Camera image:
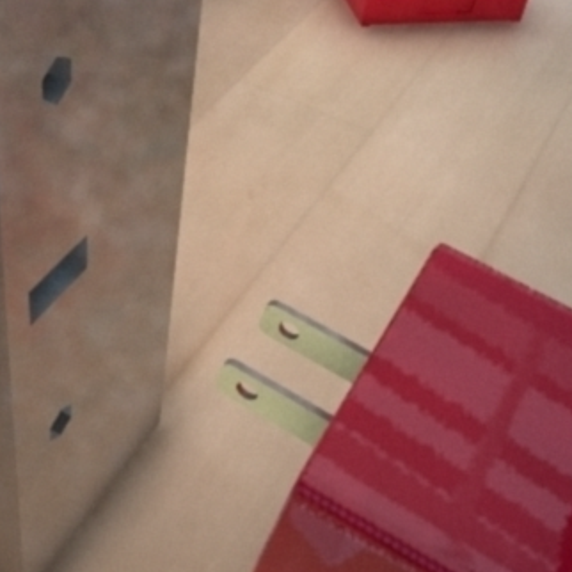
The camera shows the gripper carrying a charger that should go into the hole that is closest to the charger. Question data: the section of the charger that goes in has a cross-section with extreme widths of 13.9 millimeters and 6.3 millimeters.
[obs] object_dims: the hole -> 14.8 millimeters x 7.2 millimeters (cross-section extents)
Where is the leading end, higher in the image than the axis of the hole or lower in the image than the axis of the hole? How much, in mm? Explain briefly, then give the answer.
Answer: Leading end at [242, 341], hole at [59, 279]
Gap along the axis ≈ 29.4 mm
Pushed straight in, it lands at [66, 256]
Its miss has a component of 23.8 px up in the image
Scale that way ≈ 6.81 px/mm
Offset = 23.8 / 6.81 = 3.5 mm
Answer: Higher, 3.5 mm
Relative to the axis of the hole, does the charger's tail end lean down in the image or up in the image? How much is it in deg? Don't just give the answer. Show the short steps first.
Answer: Leading end at [242, 341]
30 mm back along its center line: [444, 457]
If it were straight, that would be at [452, 442]
The difference has a component of 16.5 px down in the image
At about 7.87 px/mm, that's 16.5 / 7.87 = 2.1 mm
Its tail end leans asin(2.1 / 30) = 4° that way, so its leading end points up in the image
Answer: Down, 4°
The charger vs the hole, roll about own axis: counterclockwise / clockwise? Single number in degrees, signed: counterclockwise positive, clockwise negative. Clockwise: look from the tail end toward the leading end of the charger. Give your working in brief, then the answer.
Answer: Across its leading end, its midline runs from [218, 374] to [265, 310]
Matched to the hole, that would run from [218, 374] to [265, 310]
So it's rolled about 0°
Answer: 0
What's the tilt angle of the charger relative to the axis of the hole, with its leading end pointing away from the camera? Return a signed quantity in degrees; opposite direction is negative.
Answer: -5
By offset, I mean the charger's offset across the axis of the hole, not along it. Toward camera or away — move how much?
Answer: 1.5 mm away from the camera.
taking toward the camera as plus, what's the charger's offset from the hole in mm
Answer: +1.5 mm
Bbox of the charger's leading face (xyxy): [214, 296, 270, 388]
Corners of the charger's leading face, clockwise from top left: [270, 296], [260, 324], [214, 388], [223, 360]
